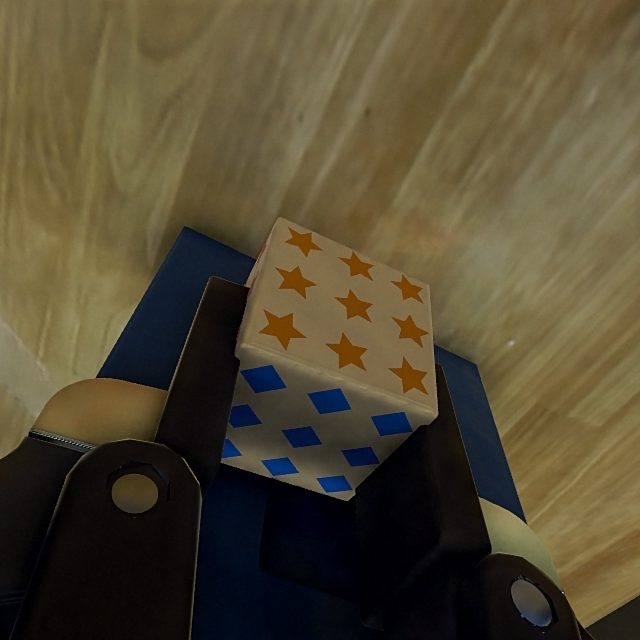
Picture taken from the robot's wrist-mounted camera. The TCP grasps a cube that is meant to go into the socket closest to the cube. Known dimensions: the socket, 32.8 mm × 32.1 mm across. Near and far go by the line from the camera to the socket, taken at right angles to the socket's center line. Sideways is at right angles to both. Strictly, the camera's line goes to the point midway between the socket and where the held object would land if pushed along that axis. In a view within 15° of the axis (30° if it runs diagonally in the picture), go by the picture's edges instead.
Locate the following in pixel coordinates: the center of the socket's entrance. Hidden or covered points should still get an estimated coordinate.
(345, 515)

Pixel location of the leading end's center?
(280, 410)

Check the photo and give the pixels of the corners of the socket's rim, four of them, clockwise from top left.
(277, 423), (409, 476), (427, 625), (256, 570)

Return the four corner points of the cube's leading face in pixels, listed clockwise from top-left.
(224, 327), (353, 378), (345, 506), (183, 453)

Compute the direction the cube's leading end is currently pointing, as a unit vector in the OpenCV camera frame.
[-0.42, 0.63, 0.65]

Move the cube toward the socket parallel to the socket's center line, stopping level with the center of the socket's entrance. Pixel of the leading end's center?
(261, 438)

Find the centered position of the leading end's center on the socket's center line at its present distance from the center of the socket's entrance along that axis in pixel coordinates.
(370, 490)

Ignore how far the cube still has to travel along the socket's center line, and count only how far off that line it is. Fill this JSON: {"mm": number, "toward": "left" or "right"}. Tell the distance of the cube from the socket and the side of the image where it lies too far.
{"mm": 22.0, "toward": "left"}

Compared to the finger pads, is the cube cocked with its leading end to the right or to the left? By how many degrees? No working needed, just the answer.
Left, 1.6°

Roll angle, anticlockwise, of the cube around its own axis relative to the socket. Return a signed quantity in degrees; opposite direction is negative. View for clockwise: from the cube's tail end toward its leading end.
0.9

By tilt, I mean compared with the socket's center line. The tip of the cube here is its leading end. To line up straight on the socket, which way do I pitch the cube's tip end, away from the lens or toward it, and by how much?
Toward the lens, 9.1°

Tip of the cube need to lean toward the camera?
Yes

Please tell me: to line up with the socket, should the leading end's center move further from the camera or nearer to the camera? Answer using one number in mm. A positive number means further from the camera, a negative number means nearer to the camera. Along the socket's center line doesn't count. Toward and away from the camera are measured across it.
-0.5

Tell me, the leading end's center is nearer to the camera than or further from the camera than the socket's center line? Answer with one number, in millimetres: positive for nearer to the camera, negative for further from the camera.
-0.5
